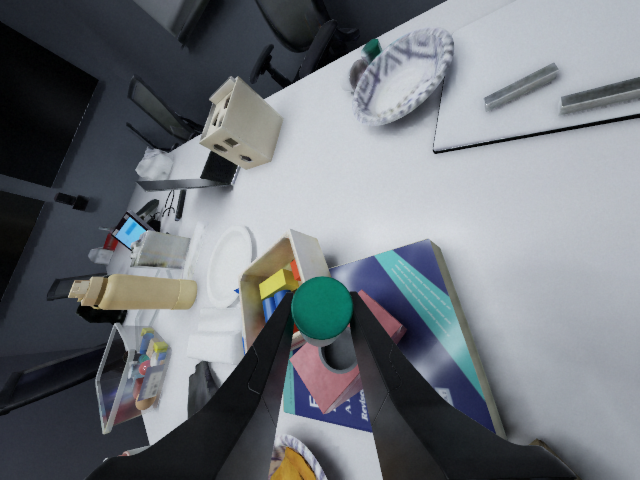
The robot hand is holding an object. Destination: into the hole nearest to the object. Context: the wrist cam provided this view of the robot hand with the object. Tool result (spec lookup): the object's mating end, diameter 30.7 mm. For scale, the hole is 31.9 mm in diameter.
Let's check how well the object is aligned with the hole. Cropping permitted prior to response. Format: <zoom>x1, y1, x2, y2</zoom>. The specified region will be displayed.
<zoom>240, 260, 400, 420</zoom>
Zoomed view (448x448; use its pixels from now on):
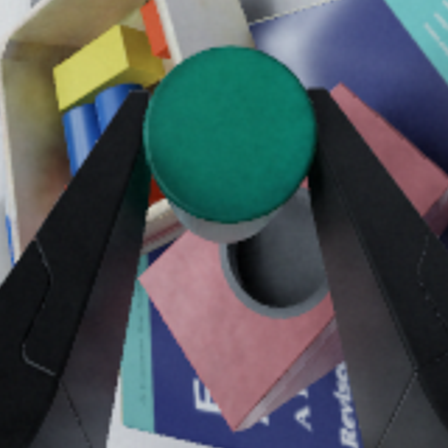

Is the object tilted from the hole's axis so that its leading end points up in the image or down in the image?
up

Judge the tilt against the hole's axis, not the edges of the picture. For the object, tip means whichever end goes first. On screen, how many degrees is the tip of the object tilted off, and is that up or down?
6.9°, up

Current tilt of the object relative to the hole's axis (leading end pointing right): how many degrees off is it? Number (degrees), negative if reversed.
-11.7

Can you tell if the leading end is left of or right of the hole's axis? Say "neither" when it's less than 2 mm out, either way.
left

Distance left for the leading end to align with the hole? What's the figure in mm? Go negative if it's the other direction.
-8.6

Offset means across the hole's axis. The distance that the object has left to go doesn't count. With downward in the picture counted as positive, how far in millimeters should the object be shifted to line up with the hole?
+9.3 mm

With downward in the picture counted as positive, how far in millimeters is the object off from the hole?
-9.3 mm
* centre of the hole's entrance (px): (278, 245)
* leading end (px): (225, 178)
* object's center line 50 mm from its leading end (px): (225, 131)
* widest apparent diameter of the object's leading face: 124 px
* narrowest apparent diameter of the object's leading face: 115 px
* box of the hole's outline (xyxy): [227, 190, 332, 307]
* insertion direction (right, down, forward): [0.21, 0.62, 0.76]

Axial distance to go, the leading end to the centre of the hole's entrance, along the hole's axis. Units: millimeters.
Can't tell exactly from nearly end-on: probably 32 to 52 mm. A side view would settle it.
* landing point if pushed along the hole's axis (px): (249, 213)
